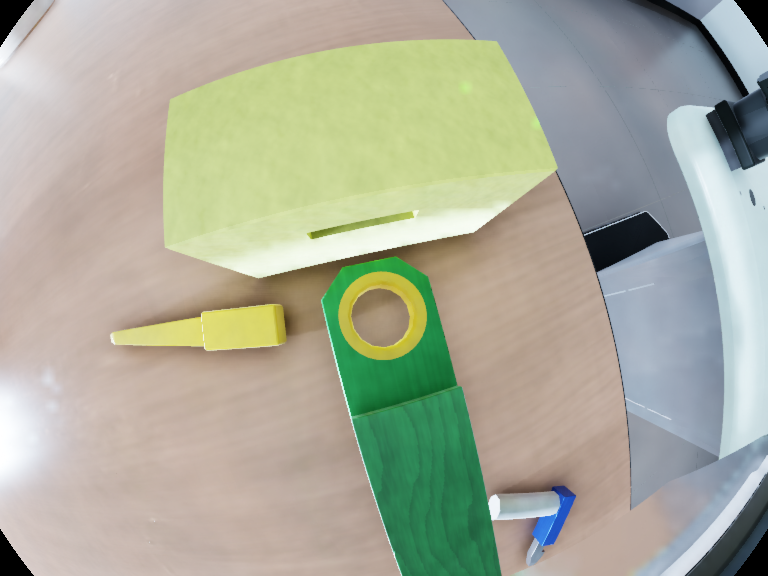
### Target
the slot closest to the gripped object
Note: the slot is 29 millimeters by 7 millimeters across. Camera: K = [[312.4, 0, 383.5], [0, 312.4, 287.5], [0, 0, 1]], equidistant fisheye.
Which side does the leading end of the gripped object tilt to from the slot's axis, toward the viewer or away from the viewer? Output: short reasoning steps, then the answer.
If it were straight, the gripped object would be seen about 82° from end-on
It's seen about 75° from end-on
Its rear end leans 82 - 75 = 7° toward the viewer, so its leading end points away from the viewer
So: away
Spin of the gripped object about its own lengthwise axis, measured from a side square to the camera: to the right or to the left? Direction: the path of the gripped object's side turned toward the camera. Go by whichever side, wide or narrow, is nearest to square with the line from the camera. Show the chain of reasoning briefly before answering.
Across its leading end, its midline runs from (336, 271) to (399, 258)
Square to the camera, that would run from (337, 272) to (399, 256)
So it's rolled about 10° to the right
So: right
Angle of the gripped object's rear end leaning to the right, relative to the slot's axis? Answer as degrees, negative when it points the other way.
+2
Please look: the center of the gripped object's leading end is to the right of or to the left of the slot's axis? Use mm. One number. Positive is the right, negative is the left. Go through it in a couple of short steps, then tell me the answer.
Leading end at (368, 264), slot at (363, 224)
Gap along the axis ≈ 10.2 mm
Pushed straight in, it lands at (360, 227)
Its miss has a component of 3.5 px to the left
Scale that way ≈ 3.81 px/mm
Offset = 3.5 / 3.81 = 0.9 mm
So: -0.9
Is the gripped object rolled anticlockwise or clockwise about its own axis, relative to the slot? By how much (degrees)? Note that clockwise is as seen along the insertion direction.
clockwise, 8 deg
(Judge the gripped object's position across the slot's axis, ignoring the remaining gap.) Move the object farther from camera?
No
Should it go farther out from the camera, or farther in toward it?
Farther in toward the camera, 2.7 mm.
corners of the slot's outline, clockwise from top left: (306, 233), (419, 209), (415, 217), (310, 239)
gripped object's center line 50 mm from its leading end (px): (416, 449)
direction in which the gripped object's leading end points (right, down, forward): [-0.25, -0.95, 0.17]
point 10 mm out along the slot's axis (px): (371, 261)
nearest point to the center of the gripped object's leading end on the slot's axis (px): (371, 262)
